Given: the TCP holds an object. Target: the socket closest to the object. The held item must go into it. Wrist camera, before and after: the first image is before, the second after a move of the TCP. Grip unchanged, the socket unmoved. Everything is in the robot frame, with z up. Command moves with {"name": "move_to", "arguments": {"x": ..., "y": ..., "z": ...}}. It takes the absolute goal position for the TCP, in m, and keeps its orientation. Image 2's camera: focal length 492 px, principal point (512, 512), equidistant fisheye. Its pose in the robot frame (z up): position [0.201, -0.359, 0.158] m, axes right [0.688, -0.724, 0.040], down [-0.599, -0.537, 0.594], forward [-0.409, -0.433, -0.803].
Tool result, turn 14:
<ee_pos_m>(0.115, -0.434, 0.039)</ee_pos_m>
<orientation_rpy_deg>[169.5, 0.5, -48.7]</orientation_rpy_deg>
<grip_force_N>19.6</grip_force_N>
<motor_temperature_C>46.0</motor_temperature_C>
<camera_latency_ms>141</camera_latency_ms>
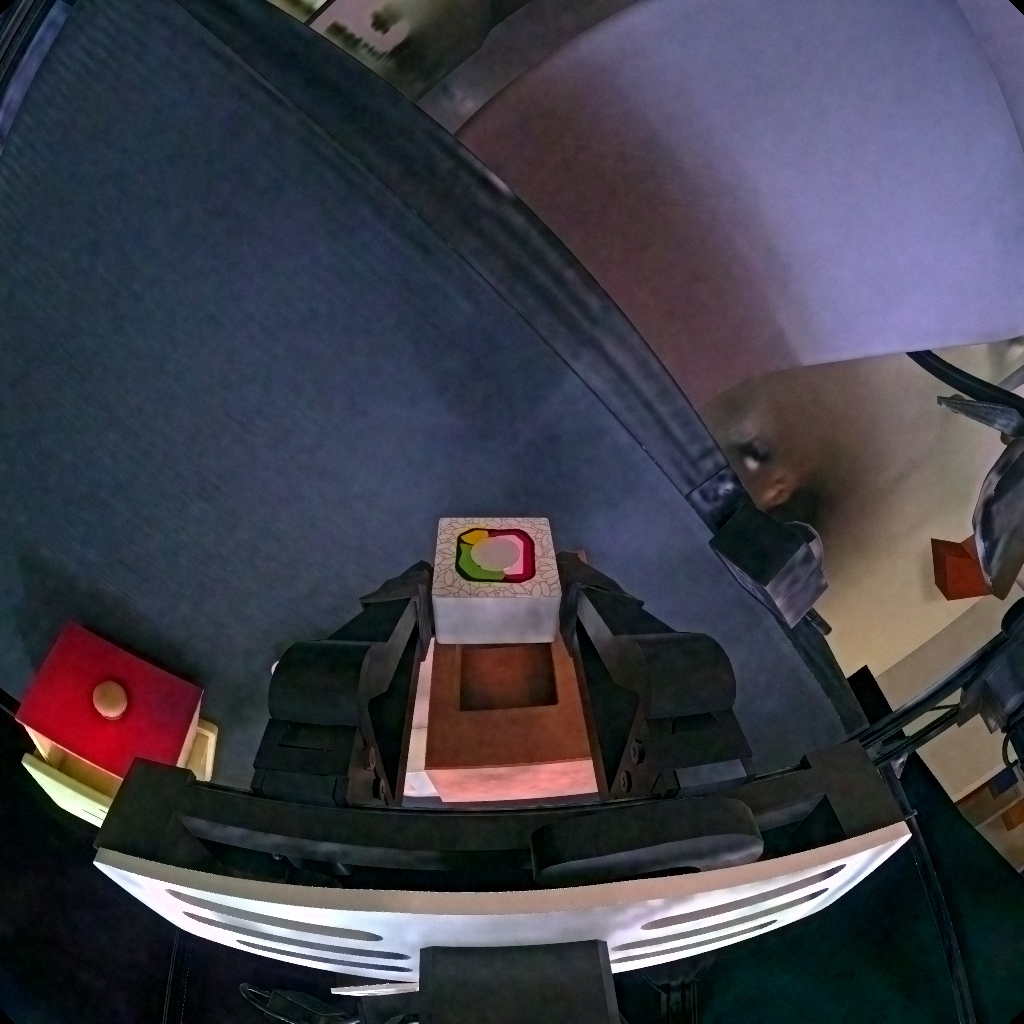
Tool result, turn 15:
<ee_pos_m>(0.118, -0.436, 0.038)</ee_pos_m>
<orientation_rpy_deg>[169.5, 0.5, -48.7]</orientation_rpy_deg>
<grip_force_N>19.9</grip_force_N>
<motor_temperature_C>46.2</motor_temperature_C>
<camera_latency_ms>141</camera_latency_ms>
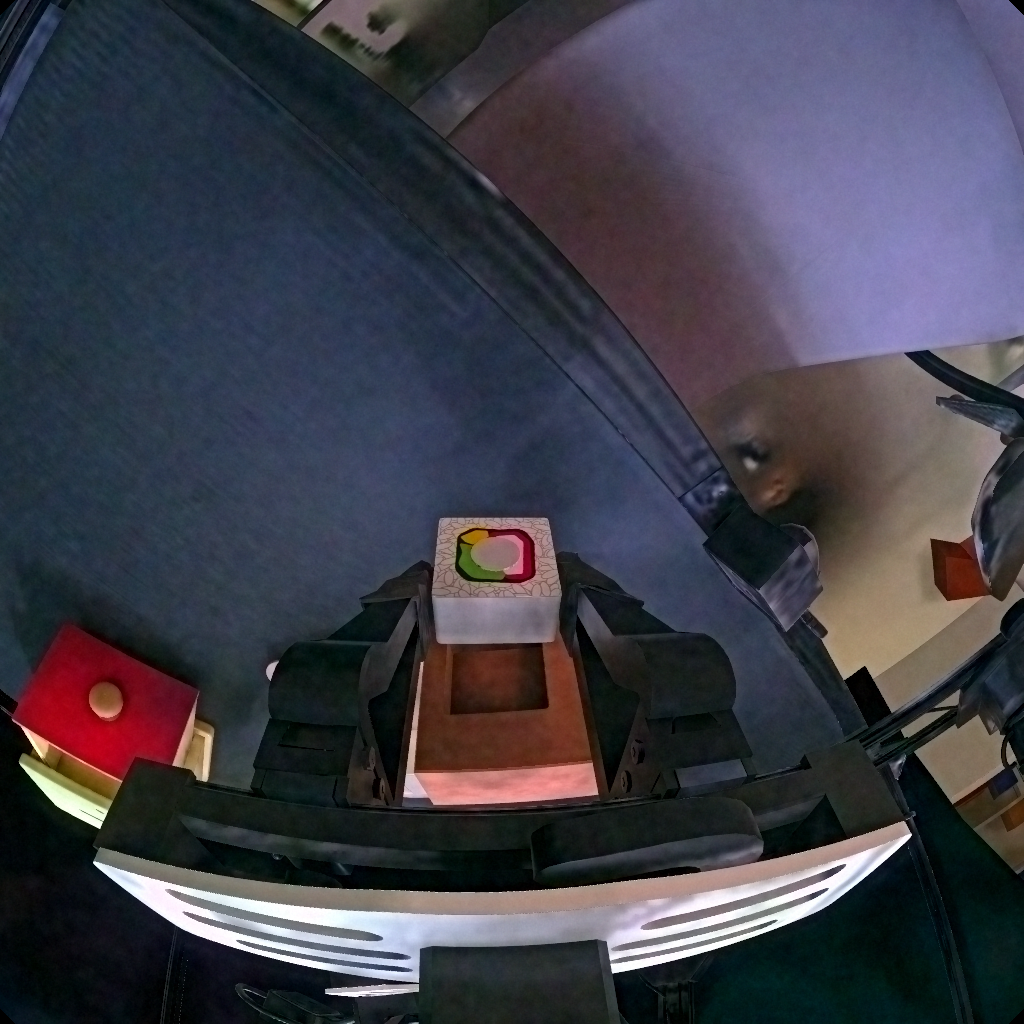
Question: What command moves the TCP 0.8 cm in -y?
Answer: {"name": "move_to", "arguments": {"x": 0.118, "y": -0.444, "z": 0.038}}
